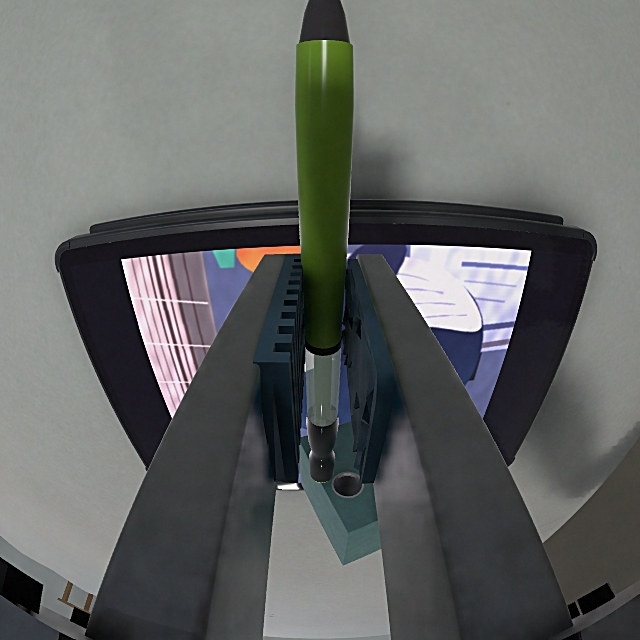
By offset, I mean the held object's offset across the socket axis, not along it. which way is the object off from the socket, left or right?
left
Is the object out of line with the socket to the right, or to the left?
left
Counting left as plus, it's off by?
11 mm
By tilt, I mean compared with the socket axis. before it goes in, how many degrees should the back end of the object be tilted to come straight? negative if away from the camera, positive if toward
-8°
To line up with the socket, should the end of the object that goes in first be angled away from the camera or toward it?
toward
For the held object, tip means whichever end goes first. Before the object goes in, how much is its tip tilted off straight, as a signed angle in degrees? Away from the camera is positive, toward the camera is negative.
+8°
